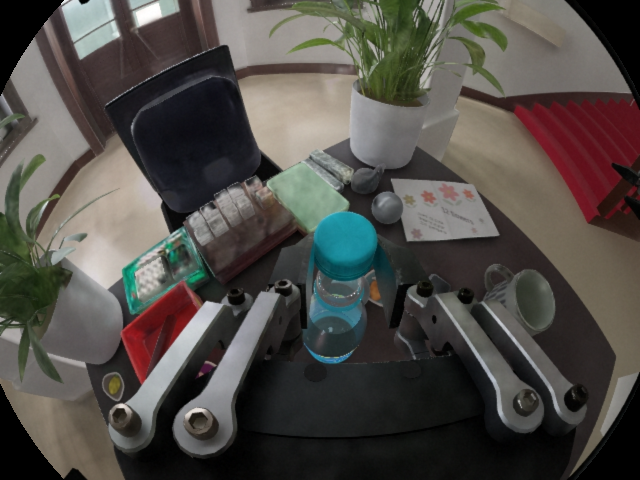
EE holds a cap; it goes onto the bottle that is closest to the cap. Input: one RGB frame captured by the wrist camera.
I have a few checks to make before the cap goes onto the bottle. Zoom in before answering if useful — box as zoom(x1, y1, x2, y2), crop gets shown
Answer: zoom(290, 200, 400, 310)
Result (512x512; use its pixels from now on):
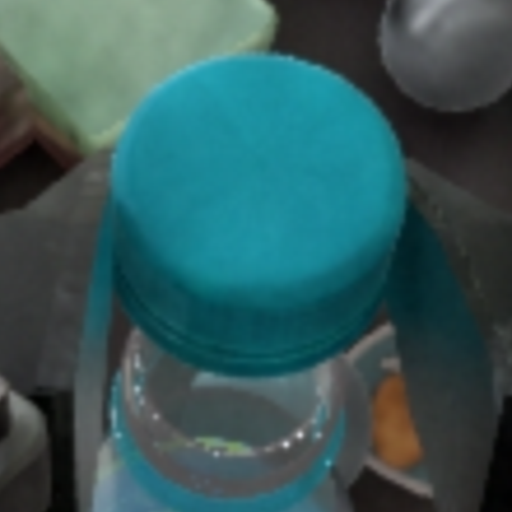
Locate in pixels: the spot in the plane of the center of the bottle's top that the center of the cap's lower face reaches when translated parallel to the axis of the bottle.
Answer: (245,276)
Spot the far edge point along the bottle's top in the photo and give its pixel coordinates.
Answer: (251,268)
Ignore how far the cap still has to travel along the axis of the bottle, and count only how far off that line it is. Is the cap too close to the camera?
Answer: No.
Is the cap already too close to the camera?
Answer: No
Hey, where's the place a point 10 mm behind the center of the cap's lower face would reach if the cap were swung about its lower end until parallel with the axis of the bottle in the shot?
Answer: (257,200)
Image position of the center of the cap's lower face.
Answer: (250,246)
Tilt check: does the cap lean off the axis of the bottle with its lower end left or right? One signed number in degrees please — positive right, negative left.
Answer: 0.2
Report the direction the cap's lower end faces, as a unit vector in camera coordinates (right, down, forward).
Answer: [0.02, 0.50, 0.86]
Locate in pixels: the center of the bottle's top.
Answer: (236,362)
